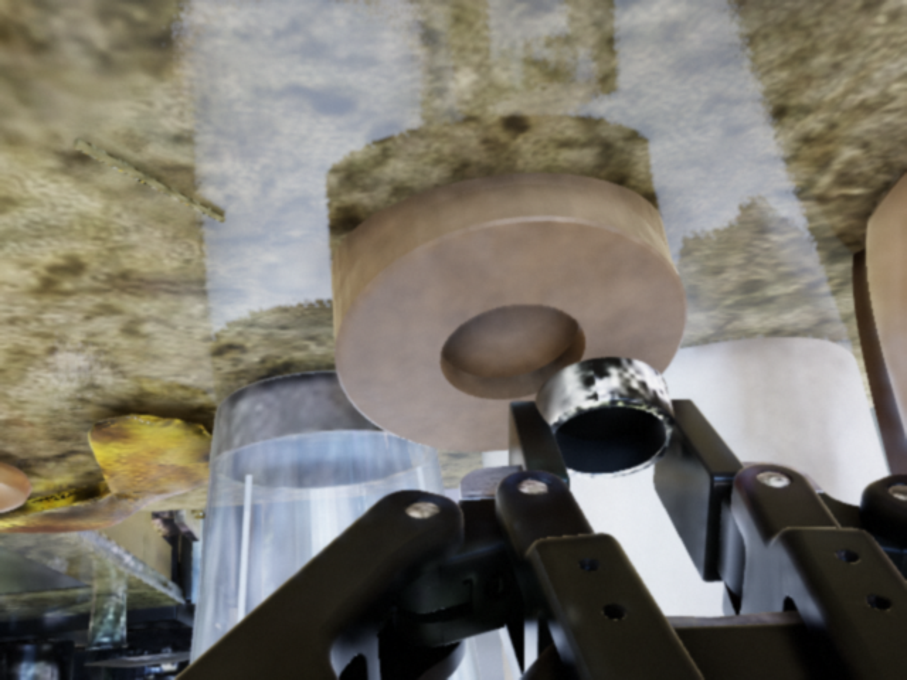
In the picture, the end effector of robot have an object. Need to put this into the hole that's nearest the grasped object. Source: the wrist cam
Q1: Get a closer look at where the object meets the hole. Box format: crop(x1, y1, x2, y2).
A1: crop(310, 90, 780, 560)
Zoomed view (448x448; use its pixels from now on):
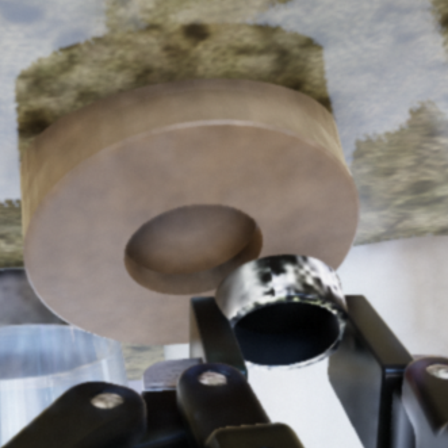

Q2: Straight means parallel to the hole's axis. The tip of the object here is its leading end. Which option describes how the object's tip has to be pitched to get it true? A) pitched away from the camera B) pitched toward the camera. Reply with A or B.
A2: B

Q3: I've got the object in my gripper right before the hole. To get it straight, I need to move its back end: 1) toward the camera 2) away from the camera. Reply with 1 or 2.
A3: 2

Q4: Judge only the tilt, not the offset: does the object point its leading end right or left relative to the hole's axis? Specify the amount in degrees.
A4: right, 5 deg

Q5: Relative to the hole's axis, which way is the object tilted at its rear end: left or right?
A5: left

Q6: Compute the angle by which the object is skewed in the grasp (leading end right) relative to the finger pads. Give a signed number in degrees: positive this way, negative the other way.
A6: 0
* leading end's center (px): (276, 294)
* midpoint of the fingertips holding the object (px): (274, 333)
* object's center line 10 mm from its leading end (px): (283, 331)
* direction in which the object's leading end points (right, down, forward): [-0.02, -0.74, 0.67]
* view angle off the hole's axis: 51 deg
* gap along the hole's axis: 16 mm
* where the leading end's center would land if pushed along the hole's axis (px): (261, 241)
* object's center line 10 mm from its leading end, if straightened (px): (287, 331)
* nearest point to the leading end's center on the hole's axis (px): (205, 305)
